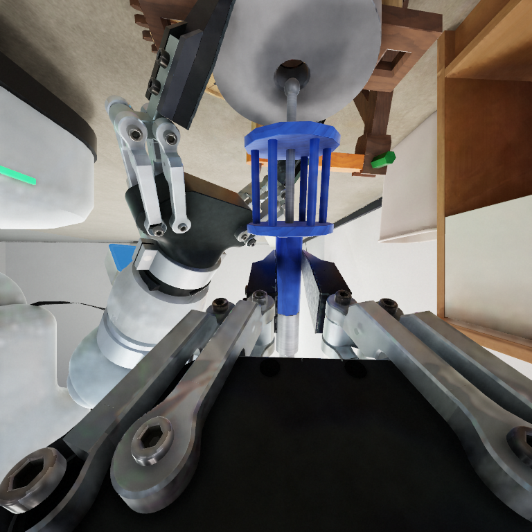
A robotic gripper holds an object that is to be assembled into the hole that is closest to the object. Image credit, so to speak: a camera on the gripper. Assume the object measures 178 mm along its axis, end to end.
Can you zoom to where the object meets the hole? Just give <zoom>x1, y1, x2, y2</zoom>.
<zoom>230, 20, 340, 130</zoom>
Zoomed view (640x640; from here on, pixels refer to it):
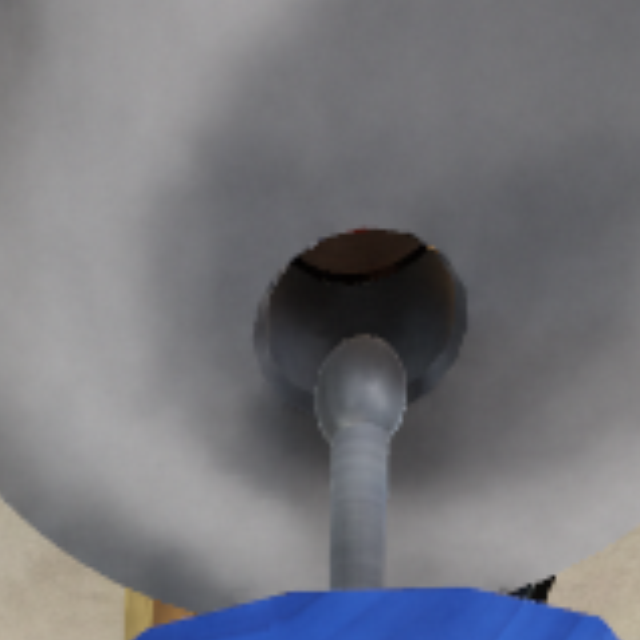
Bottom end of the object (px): (361, 341)
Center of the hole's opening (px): (359, 332)
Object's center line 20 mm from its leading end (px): (356, 607)
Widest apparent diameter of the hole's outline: 202 px
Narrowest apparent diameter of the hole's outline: 172 px
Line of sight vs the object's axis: 64°
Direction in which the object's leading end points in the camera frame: [-0.01, -0.96, -0.27]
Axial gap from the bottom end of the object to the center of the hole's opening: 0.25 cm
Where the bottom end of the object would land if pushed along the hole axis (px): (361, 312)
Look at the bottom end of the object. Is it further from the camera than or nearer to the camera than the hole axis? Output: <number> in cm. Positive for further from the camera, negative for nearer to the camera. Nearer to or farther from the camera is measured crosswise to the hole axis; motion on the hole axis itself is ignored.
-0.19
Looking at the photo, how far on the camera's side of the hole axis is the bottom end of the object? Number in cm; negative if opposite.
0.19
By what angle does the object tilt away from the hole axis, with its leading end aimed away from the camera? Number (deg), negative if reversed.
-15
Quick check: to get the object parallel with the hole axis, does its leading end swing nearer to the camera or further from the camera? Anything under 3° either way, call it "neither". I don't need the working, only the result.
Further
